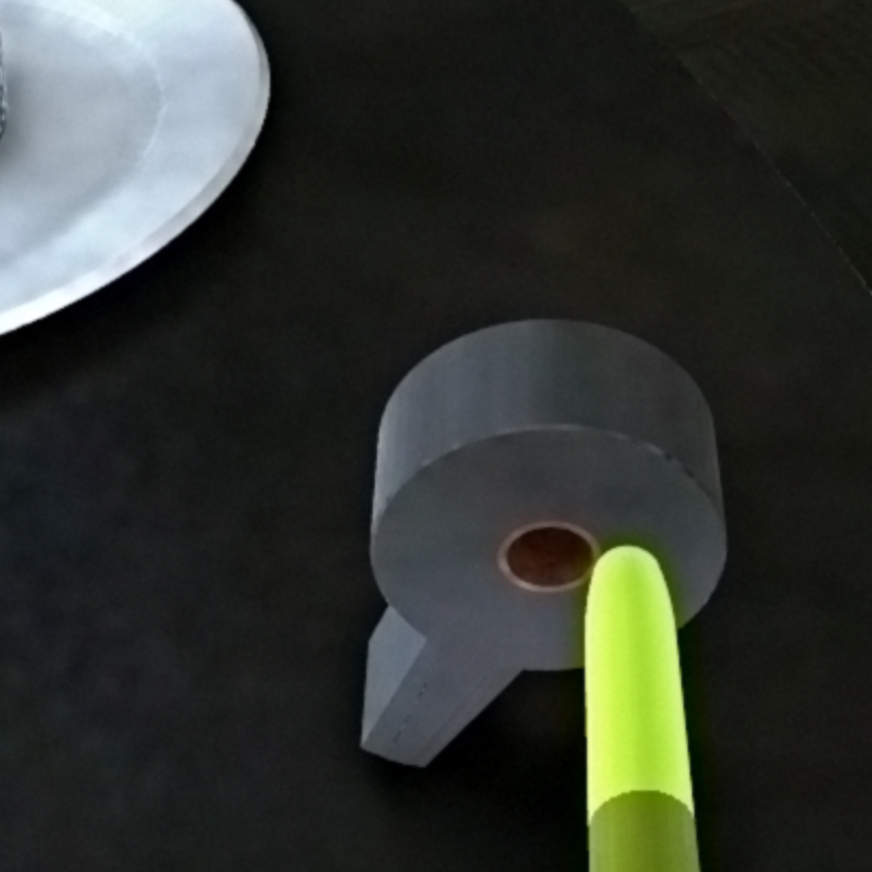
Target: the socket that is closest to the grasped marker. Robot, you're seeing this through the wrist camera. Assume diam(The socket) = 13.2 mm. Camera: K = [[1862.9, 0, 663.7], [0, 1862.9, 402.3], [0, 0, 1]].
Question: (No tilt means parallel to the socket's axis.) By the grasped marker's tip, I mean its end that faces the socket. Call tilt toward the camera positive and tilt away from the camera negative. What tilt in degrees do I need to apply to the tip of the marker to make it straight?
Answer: +11°
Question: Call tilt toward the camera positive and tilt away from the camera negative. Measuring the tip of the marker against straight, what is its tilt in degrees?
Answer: -11°
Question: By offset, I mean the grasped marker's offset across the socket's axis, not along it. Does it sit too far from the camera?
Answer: No.
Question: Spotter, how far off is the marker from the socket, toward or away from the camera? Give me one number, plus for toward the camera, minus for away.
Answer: +16.0 mm
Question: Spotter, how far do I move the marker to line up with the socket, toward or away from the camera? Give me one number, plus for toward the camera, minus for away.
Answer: -16.0 mm
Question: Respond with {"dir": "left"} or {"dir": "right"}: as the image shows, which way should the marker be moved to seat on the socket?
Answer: {"dir": "left"}
